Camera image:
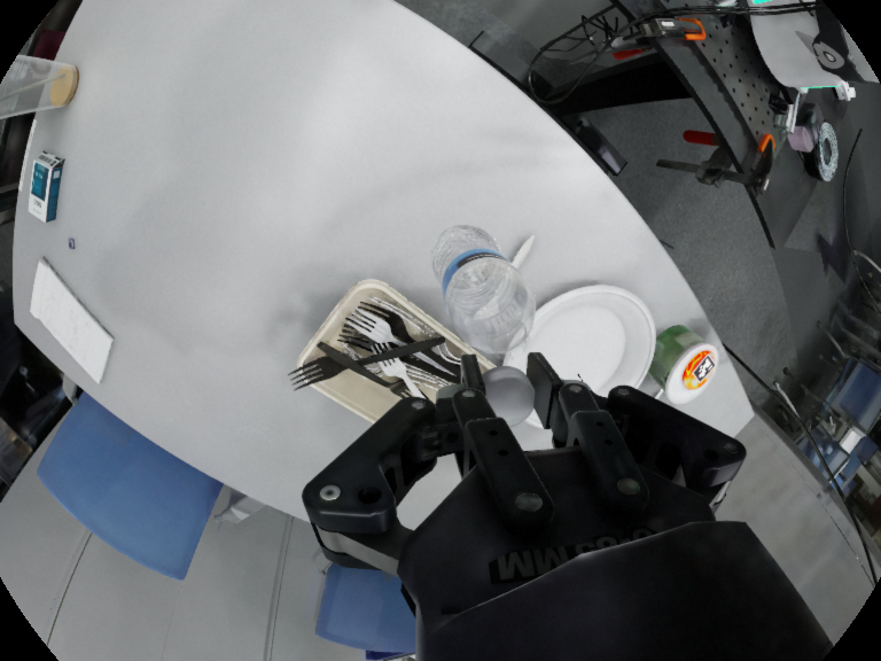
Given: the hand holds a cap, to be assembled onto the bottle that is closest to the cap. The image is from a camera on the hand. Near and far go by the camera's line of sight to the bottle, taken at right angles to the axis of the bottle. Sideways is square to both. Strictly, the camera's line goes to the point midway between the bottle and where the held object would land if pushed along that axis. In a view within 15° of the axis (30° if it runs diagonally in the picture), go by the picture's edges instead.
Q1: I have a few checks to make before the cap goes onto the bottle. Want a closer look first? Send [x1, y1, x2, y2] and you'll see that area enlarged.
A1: [410, 310, 580, 480]
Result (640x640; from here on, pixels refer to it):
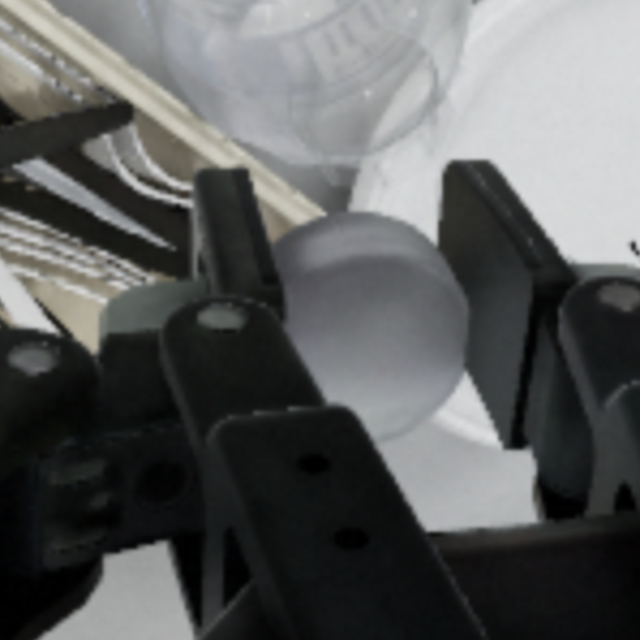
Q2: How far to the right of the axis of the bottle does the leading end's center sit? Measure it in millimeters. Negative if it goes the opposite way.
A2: -15.0
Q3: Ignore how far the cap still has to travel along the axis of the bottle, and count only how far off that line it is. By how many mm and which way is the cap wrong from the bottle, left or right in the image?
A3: 15.0 mm left
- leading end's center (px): x=343, y=308
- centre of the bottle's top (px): x=379, y=127
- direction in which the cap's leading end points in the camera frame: [-0.05, -0.36, 0.93]
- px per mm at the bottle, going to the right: 6.5
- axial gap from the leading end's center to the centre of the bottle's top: 35.8 mm
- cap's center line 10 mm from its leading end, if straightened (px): x=361, y=356
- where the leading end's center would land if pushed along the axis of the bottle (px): x=289, y=165
